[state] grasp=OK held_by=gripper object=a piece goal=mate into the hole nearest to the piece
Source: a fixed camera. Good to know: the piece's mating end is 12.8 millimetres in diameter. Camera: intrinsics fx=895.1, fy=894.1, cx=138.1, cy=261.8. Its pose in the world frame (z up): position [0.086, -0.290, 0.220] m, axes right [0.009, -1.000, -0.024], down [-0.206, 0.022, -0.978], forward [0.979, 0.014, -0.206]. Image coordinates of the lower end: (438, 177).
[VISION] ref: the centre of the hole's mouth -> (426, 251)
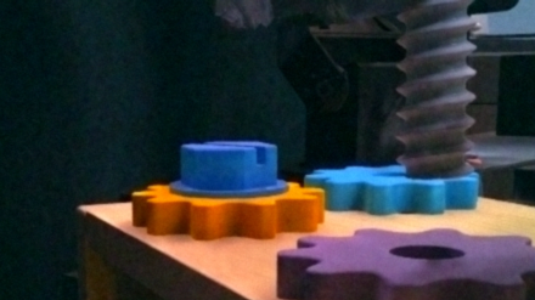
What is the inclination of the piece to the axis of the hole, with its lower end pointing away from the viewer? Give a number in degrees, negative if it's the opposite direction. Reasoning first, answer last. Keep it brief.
If it were straight, the piece would be seen about 83° from end-on
It's seen about 84° from end-on
Its top leans 84 - 83 = 1° away from the viewer, so its lower end points toward the viewer
Answer: -1

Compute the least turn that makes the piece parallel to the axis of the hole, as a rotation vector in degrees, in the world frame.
[1, -1, 0]

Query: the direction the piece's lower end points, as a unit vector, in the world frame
[-0.02, -0.02, -1.00]

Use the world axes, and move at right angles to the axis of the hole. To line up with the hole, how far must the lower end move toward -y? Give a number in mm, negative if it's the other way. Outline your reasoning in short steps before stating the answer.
Move to the right ≈ -1.5 mm, along [-0.30, -0.95, 0.00]
Move away from the viewer ≈ 9.2 mm, along [0.95, -0.30, 0.00]
y: -1.5 × -0.95 + 9.2 × -0.3 = -1.3 mm
Answer: +1.3

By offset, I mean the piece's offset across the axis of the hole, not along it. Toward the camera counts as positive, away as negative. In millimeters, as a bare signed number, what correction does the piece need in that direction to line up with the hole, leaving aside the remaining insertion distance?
-9.2

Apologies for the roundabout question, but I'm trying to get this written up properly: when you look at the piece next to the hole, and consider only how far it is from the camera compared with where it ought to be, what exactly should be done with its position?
Move it farther from the camera

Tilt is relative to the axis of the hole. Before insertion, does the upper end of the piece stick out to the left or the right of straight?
left

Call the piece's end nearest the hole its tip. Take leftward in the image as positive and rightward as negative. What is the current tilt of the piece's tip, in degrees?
-2°

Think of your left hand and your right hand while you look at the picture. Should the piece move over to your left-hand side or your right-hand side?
It should move over to the left-hand side.
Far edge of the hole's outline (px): (427, 245)
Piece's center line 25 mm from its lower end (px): (440, 27)
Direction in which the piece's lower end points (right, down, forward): [0.05, 0.98, 0.18]
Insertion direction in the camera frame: [0.02, 0.98, 0.21]
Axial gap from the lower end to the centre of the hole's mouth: 14.8 mm
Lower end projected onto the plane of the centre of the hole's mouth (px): (434, 262)
